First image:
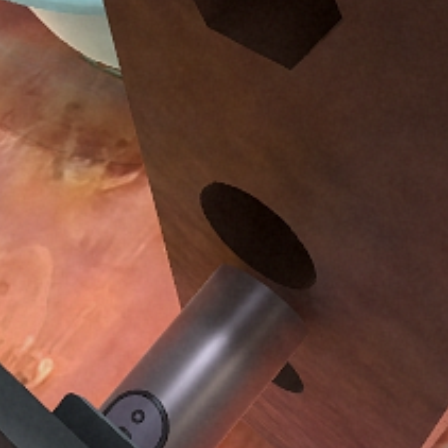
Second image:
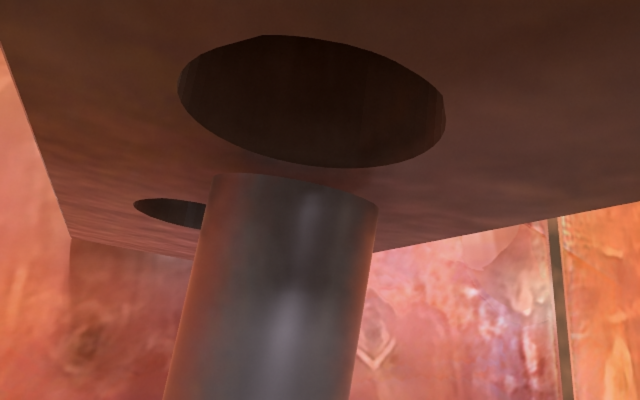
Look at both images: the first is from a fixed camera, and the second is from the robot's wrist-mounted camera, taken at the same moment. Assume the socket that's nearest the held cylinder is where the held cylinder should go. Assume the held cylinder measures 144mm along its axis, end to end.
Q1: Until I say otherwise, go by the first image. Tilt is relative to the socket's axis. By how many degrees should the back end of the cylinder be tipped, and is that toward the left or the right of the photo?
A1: 2°, toward the left.
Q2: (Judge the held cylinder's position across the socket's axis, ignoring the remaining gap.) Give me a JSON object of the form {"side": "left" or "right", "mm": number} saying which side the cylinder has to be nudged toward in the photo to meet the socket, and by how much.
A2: {"side": "left", "mm": 9}
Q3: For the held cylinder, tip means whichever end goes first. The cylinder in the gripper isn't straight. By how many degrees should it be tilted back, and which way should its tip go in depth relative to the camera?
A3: 6°, tip away from the camera
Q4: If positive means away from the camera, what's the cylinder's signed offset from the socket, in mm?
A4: +13 mm
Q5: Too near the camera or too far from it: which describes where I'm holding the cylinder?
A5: Too far from it.
